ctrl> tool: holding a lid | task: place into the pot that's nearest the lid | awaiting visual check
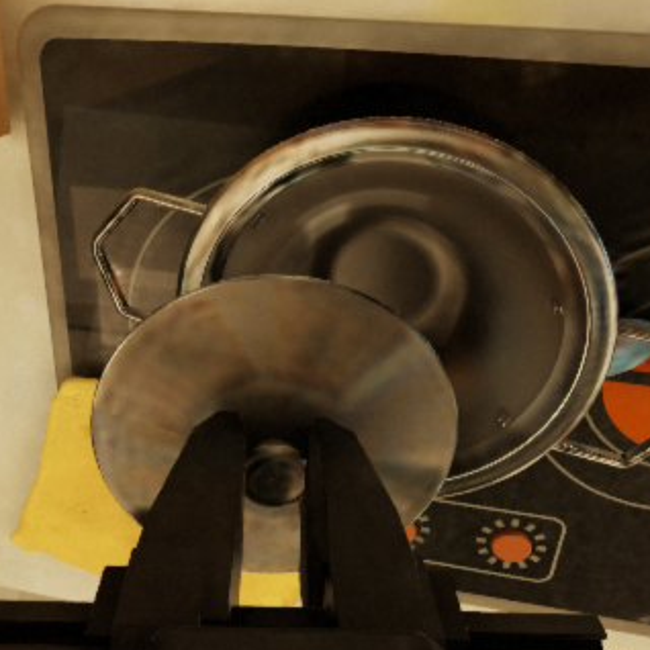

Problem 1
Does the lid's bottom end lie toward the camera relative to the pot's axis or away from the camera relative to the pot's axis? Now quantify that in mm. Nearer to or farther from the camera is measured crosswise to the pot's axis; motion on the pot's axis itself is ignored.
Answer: Away, 21 mm
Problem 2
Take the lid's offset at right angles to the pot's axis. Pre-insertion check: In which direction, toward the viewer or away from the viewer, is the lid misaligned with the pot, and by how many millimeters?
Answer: Away from the viewer, 21 mm
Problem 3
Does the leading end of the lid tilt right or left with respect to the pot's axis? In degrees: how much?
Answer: Left, 10°
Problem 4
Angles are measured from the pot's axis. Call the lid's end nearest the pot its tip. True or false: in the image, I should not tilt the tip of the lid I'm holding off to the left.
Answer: True
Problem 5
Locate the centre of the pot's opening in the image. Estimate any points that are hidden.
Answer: (381, 334)
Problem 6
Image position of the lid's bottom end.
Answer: (274, 439)
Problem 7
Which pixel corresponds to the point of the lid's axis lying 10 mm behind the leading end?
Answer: (274, 471)
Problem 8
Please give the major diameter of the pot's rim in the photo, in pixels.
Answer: 380 px
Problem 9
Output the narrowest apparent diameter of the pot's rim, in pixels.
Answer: 323 px
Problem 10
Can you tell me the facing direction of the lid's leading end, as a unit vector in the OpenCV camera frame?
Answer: [0.00, -0.36, 0.93]
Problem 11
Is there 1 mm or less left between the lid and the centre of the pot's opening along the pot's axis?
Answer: No
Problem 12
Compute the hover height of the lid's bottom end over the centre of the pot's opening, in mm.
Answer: 18 mm
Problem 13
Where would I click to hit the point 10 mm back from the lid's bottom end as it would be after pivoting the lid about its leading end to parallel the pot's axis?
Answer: (266, 471)
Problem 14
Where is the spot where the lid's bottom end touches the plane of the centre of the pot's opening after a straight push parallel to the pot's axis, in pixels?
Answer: (286, 390)
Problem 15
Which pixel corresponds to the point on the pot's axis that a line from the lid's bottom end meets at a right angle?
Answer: (381, 379)
